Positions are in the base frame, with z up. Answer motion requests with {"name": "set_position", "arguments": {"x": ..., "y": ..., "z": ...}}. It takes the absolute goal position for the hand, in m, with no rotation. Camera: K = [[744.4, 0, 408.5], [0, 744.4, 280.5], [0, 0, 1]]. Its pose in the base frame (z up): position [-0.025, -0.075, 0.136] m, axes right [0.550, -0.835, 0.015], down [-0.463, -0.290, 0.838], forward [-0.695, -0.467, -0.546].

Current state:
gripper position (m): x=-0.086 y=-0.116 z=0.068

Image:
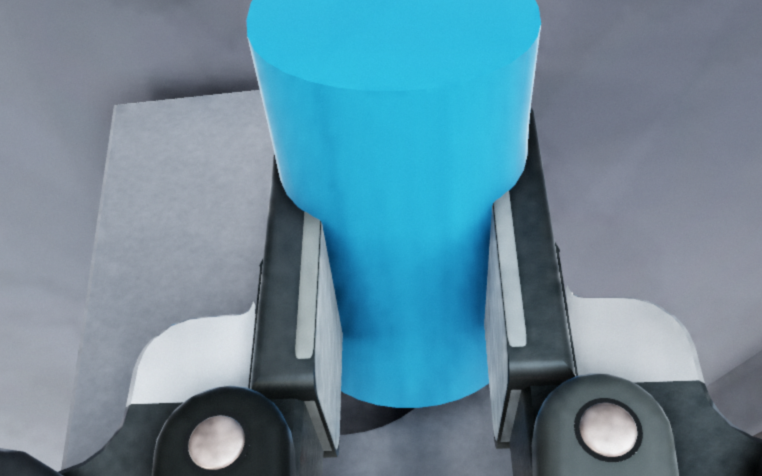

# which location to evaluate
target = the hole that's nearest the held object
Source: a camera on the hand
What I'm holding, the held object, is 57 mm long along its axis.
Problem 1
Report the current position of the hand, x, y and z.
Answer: x=-0.086 y=-0.116 z=0.068
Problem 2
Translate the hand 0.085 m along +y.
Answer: {"name": "set_position", "arguments": {"x": -0.086, "y": -0.031, "z": 0.068}}
